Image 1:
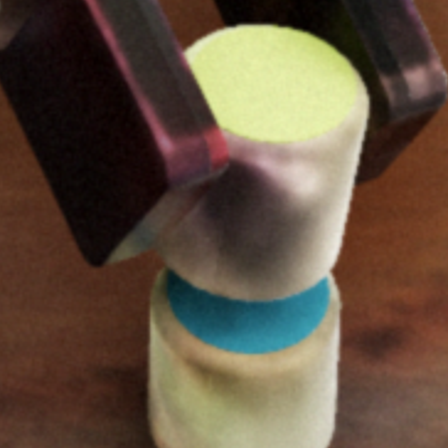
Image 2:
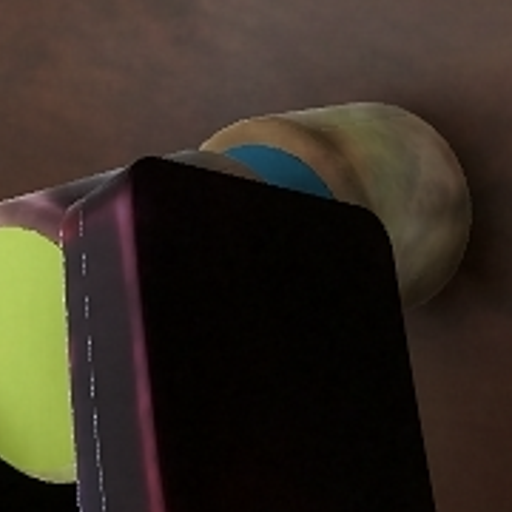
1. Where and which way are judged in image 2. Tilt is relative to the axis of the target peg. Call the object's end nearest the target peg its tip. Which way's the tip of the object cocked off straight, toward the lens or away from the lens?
Toward
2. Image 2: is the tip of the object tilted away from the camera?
no
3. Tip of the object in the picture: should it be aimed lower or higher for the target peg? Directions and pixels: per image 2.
lower
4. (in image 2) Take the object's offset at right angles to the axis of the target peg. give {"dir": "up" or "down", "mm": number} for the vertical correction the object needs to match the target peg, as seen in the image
{"dir": "up", "mm": 2}
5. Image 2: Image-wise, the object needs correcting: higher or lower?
Higher
